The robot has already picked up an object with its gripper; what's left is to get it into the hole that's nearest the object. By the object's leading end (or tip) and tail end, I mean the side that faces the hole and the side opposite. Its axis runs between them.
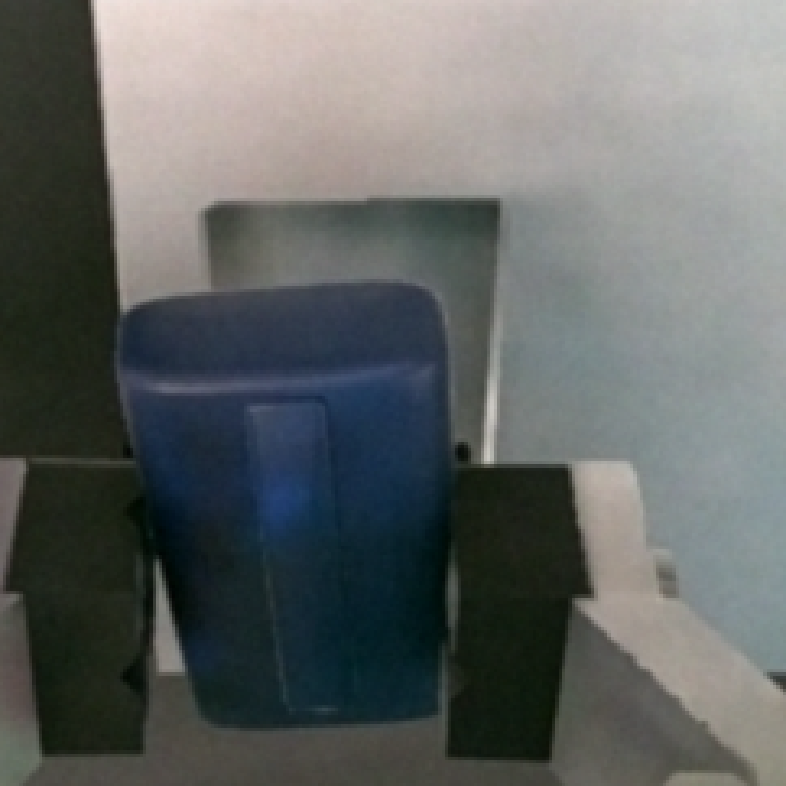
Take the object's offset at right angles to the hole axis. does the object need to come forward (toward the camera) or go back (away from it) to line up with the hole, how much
back, 4.3 mm
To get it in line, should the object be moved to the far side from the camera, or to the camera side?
To the far side from the camera, 4.3 mm.
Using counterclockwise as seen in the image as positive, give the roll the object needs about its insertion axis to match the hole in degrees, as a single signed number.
-4.2
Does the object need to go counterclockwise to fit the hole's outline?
No
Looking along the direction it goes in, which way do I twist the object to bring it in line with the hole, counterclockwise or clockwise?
Twist it 4.2° clockwise.
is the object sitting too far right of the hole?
no
